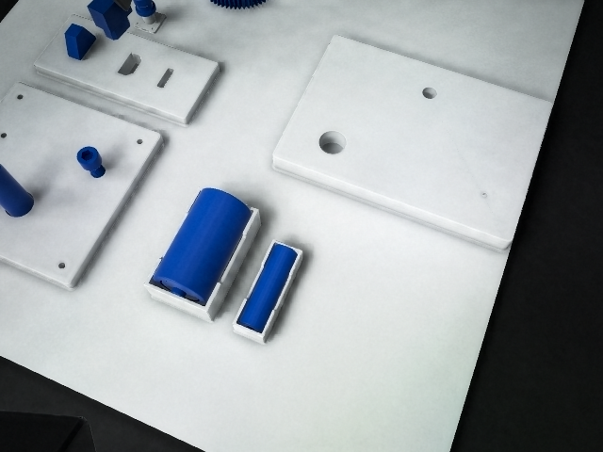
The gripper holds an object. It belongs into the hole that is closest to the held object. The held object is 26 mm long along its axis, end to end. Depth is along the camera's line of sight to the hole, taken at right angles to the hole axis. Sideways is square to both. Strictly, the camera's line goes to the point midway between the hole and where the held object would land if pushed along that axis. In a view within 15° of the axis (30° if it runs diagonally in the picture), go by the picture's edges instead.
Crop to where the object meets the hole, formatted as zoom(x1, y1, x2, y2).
zoom(50, 0, 180, 130)
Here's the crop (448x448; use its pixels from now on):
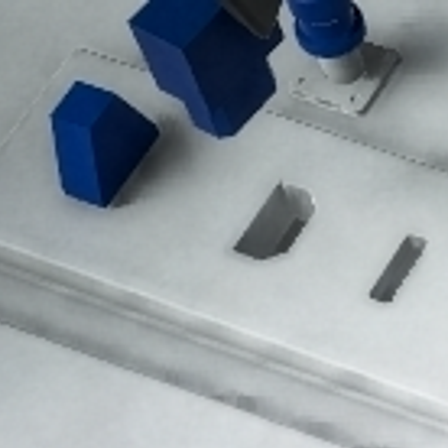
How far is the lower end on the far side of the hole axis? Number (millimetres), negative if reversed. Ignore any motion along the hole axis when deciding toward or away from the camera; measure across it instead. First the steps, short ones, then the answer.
Lower end at [239, 104], hole at [278, 222]
Gap along the axis ≈ 29.7 mm
Pushed straight in, it lands at [284, 213]
Its miss has a component of 7.1 px further from the camera
Scale that way ≈ 3.97 px/mm
Offset = 7.1 / 3.97 = 1.8 mm
Answer: 1.8
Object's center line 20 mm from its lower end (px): [205, 22]
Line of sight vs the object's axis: 45°
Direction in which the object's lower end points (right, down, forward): [0.01, 0.40, 0.91]
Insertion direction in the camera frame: [0.01, 0.42, 0.91]
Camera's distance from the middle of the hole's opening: 42.5 cm
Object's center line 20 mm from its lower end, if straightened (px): [205, 21]
